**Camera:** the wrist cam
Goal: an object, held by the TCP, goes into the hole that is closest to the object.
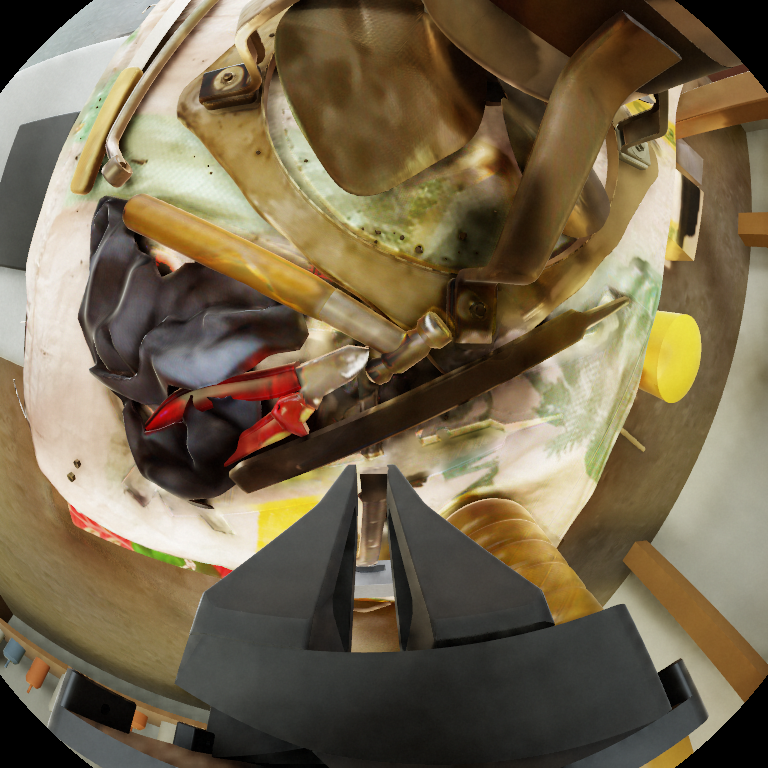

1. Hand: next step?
Swing the object's back end 6 deg to the far side, pivoting on its leading end. Shift the object 5 mm right. Then guide it straight in.
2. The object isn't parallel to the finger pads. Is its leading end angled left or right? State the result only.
Left
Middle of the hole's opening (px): x=370, y=568
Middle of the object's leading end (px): x=363, y=564
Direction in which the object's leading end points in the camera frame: [-0.06, 0.72, 0.69]
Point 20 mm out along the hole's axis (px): x=372, y=558
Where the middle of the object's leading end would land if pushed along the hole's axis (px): x=363, y=568
